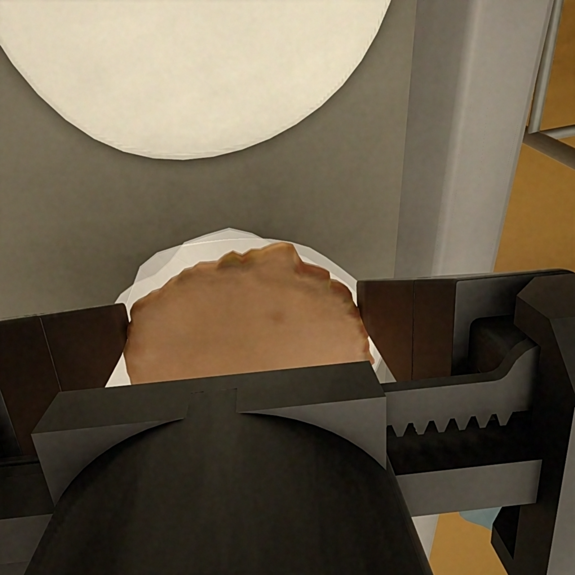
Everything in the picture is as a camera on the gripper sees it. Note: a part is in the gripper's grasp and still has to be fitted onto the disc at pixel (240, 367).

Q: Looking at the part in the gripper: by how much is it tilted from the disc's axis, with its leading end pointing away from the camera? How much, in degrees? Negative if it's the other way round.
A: 1

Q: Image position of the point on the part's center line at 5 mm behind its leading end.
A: (247, 361)

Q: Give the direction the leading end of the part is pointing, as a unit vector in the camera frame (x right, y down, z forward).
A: [-0.08, -0.55, 0.83]

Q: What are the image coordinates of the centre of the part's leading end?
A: (247, 352)

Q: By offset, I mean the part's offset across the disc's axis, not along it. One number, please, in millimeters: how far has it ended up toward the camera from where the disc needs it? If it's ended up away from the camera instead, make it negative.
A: +27.6 mm

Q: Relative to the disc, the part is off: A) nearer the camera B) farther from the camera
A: A

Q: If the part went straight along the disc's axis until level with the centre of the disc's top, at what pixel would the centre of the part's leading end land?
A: (240, 318)

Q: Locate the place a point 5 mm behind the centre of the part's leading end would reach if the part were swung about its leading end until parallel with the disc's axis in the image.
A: (248, 361)

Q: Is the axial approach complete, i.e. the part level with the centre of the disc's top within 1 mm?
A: No

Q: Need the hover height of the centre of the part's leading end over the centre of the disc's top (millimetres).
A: 21.9 mm

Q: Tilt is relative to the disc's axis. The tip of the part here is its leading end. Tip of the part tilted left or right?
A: Right

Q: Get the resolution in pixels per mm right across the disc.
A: 2.2
